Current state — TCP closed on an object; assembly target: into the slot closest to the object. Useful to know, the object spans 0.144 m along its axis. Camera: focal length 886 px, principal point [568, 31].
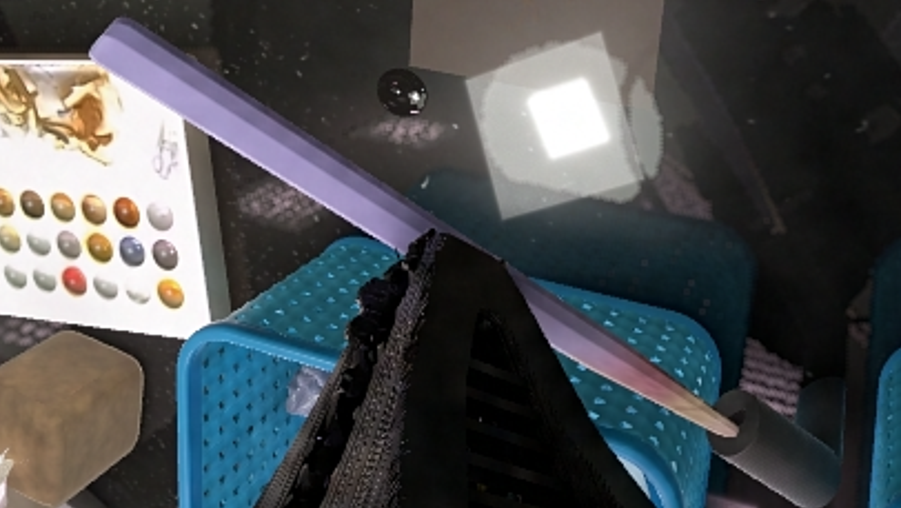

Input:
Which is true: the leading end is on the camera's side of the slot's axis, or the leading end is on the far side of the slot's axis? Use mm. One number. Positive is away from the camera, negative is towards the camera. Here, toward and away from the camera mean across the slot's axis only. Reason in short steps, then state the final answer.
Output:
Leading end at [734, 434], slot at [732, 421]
Gap along the axis ≈ 1.6 mm
Pushed straight in, it lands at [739, 437]
Its miss has a component of 13.4 px towards the camera
Scale that way ≈ 3.71 px/mm
Offset = 13.4 / 3.71 = 3.6 mm
Final answer: -3.6
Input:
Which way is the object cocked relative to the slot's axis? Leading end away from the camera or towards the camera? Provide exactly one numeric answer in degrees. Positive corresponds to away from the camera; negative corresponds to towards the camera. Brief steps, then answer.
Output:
If it were straight, the object would be seen about 43° from end-on
It's seen about 43° from end-on
Its rear end leans 43 - 43 = 0°
Final answer: 0
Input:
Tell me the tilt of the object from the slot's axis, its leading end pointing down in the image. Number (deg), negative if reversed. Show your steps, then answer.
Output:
Leading end at [734, 434]
50 mm back along its center line: [566, 329]
If it were straight, that would be at [569, 326]
The difference has a component of 3.8 px down in the image
At about 5.61 px/mm, that's 3.8 / 5.61 = 0.7 mm
Its rear end leans asin(0.7 / 50) = 1° that way, so its leading end points up in the image
Final answer: -1
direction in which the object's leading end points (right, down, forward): [0.70, 0.58, 0.42]
